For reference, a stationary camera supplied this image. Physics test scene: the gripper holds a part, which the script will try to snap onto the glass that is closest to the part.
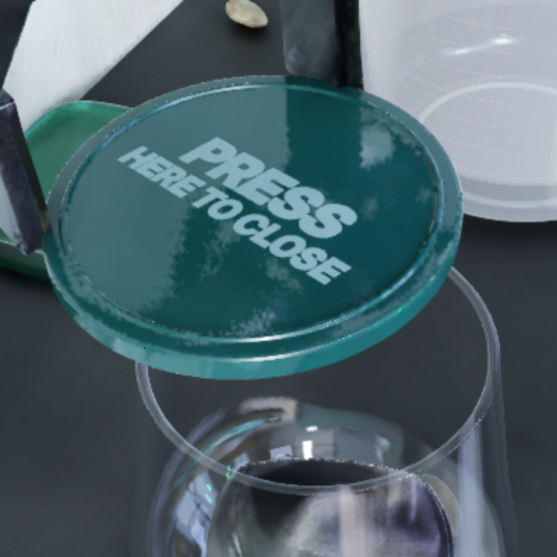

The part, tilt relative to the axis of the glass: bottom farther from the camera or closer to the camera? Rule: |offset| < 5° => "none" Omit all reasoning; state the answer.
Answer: none

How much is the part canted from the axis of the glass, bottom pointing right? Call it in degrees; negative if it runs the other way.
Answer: 1

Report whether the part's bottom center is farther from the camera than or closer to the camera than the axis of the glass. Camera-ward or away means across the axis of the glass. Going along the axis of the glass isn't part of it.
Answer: Farther

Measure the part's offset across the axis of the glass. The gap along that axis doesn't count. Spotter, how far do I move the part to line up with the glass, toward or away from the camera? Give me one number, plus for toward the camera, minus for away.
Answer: +28.1 mm

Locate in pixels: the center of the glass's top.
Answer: [314, 342]

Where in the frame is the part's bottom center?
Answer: [249, 219]

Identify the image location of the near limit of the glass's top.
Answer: [327, 495]

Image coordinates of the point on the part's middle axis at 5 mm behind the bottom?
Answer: [247, 201]

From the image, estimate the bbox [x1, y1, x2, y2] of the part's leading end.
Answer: [45, 94, 461, 380]

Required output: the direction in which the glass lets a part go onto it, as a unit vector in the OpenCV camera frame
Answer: [0.11, 0.73, 0.68]

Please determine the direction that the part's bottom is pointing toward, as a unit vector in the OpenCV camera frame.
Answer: [0.12, 0.73, 0.67]

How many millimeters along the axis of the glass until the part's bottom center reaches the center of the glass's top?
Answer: 8.7 mm

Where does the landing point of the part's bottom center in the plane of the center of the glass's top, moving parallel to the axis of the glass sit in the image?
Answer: [251, 248]
